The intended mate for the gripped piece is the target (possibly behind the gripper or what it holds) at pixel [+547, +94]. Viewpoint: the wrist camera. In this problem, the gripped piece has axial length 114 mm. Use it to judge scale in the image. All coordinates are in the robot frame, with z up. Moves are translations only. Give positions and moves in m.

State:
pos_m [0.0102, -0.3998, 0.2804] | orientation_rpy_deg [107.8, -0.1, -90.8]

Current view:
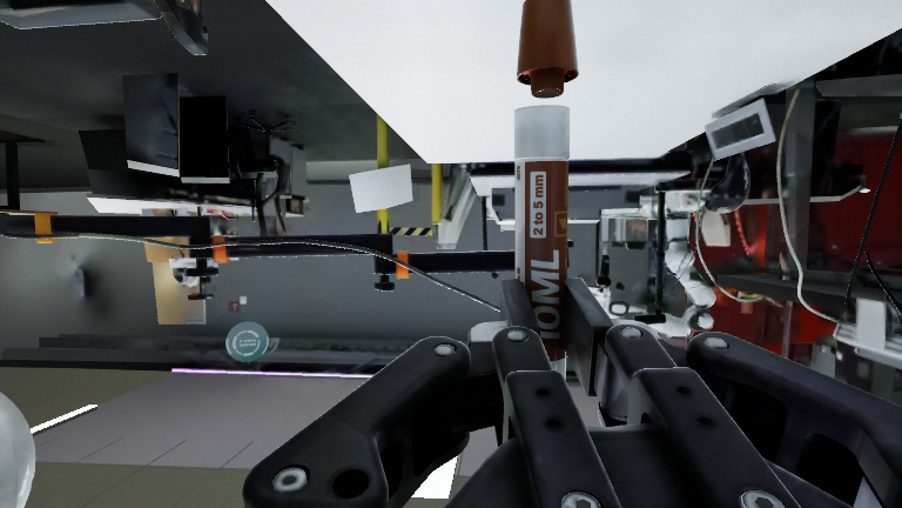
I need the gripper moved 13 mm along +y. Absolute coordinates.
[0.0102, -0.3868, 0.2804]
